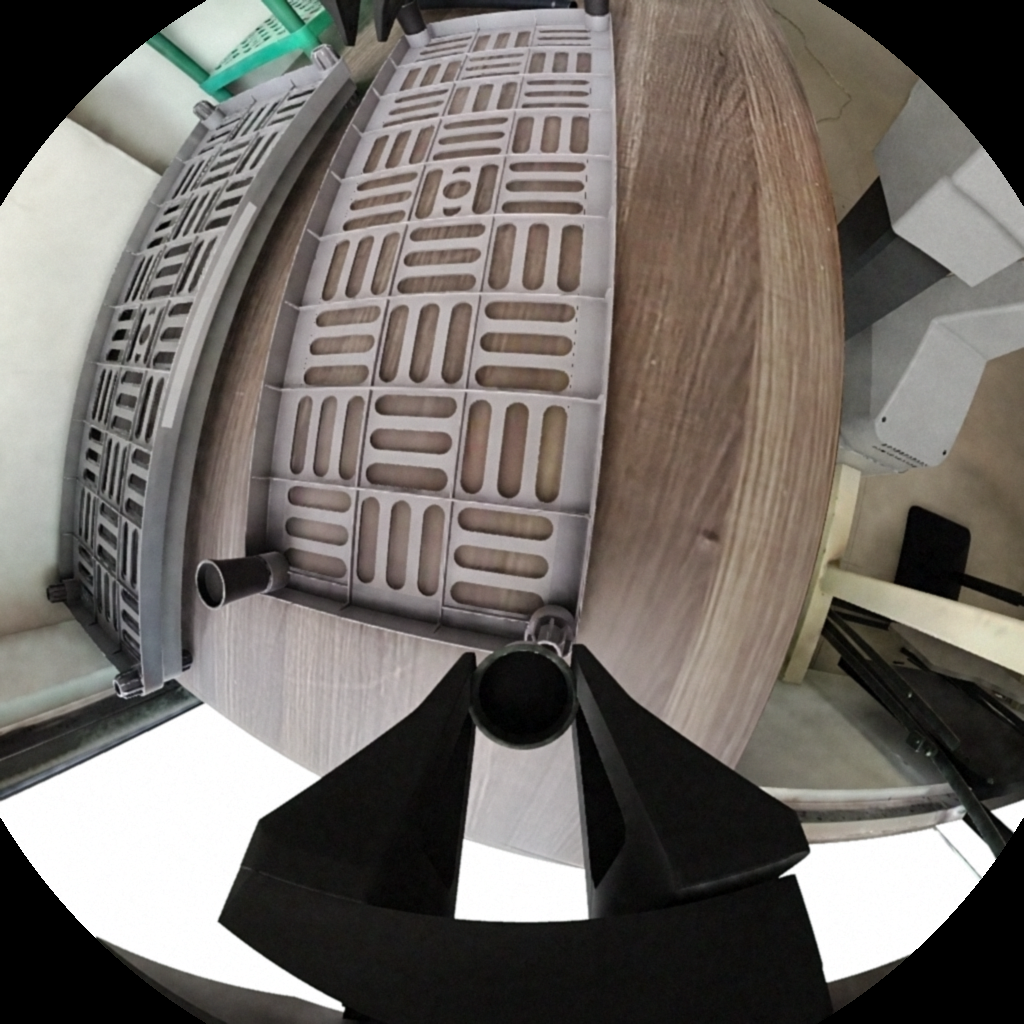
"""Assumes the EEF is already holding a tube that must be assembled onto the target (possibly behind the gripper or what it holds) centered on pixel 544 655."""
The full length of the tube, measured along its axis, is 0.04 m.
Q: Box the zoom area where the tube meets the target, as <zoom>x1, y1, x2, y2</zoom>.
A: <zoom>370, 570, 610, 810</zoom>
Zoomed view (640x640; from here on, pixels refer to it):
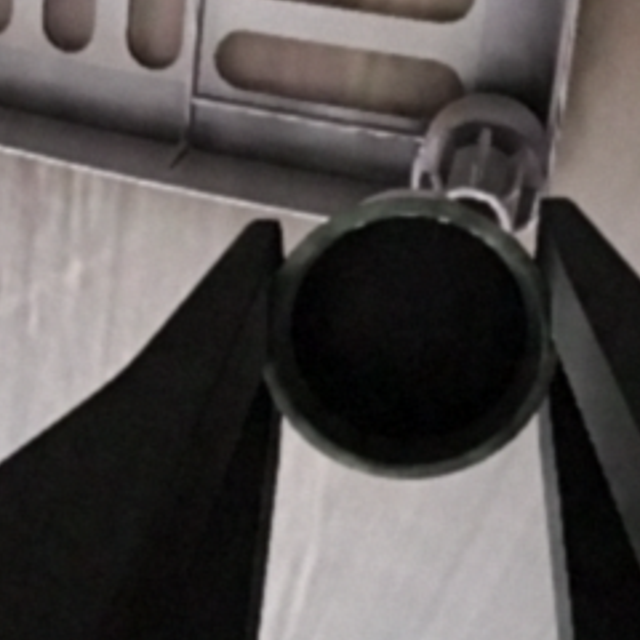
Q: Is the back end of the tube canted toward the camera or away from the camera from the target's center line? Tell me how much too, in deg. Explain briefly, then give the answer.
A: Leading end at (410, 273)
30 mm back along its center line: (409, 321)
If it were straight, that would be at (368, 386)
The difference has a component of 68.3 px toward the camera
At about 8.33 px/mm, that's 68.3 / 8.33 = 8.2 mm
Its back end leans asin(8.2 / 30) = 16° that way, so its leading end points away from the camera
So: toward, 16°
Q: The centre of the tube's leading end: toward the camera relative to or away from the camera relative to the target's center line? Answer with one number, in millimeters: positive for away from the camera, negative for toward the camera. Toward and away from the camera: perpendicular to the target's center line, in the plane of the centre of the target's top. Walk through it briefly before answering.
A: Leading end at (410, 273), target at (466, 229)
Gap along the axis ≈ 34.5 mm
Pushed straight on, it lands at (441, 186)
Its miss has a component of 33.6 px toward the camera
Scale that way ≈ 5.84 px/mm
Offset = 33.6 / 5.84 = 5.8 mm
So: -5.8
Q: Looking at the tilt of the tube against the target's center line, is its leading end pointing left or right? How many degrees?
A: left, 4°
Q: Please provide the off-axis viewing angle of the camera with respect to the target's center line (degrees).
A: 22°
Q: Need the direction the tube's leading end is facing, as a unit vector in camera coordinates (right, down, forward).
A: [0.03, 0.22, 0.97]
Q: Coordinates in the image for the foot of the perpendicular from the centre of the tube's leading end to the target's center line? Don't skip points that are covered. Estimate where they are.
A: (440, 323)
